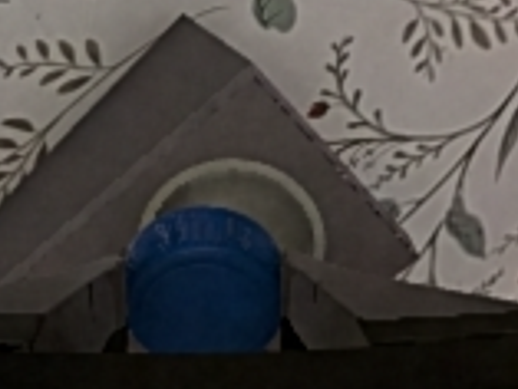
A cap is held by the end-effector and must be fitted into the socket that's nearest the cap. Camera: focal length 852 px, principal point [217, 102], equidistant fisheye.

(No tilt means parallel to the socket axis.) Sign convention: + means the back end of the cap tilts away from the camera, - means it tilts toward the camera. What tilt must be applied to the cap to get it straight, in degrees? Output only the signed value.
-9
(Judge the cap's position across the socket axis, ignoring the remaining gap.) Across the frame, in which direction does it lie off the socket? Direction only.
left
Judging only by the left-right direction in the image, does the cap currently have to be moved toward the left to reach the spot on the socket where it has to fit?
No
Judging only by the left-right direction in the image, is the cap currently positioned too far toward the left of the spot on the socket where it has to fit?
Yes
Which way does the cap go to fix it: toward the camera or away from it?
Away from the camera, 2 mm.
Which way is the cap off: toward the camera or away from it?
Toward the camera, 2 mm.
